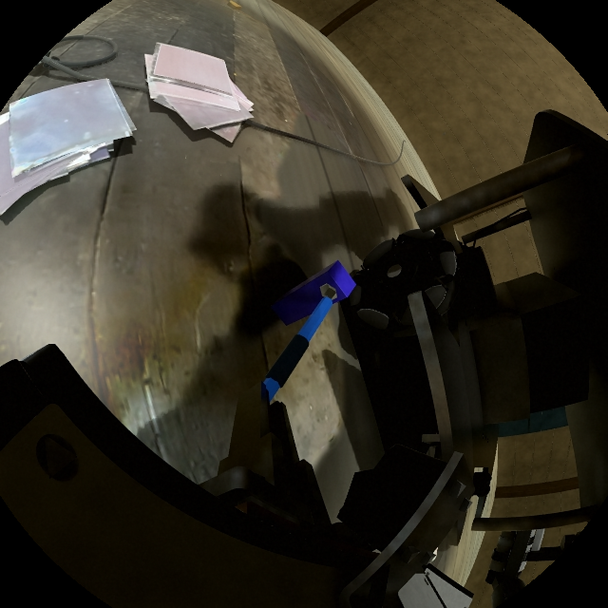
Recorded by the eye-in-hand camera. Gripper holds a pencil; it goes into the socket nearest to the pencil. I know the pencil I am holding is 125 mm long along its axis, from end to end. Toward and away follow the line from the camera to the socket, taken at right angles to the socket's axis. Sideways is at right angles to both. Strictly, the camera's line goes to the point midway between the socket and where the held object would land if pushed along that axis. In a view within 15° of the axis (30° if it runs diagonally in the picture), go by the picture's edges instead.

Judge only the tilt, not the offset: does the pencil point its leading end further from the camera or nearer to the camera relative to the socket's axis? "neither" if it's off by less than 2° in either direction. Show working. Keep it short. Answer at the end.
If it were straight, the pencil would be seen about 44° from end-on
It's seen about 44° from end-on
Its rear end leans 44 - 44 = 0°
=> neither

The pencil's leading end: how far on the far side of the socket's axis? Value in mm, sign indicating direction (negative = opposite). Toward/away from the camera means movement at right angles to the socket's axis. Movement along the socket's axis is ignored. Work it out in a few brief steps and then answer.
Leading end at (327, 301), socket at (328, 292)
Gap along the axis ≈ 5.6 mm
Pushed straight in, it lands at (330, 297)
Its miss has a component of 3.0 px further from the camera
Scale that way ≈ 0.94 px/mm
Offset = 3.0 / 0.94 = 3.2 mm
=> 3.2

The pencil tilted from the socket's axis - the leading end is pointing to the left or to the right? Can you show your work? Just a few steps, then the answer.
Leading end at (327, 301)
50 mm back along its center line: (297, 346)
If it were straight, that would be at (294, 343)
The difference has a component of 4.8 px to the right
At about 1.55 px/mm, that's 4.8 / 1.55 = 3.1 mm
Its rear end leans asin(3.1 / 50) = 4° that way, so its leading end points to the left
=> left
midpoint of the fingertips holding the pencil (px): (262, 402)
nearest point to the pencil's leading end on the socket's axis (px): (325, 296)
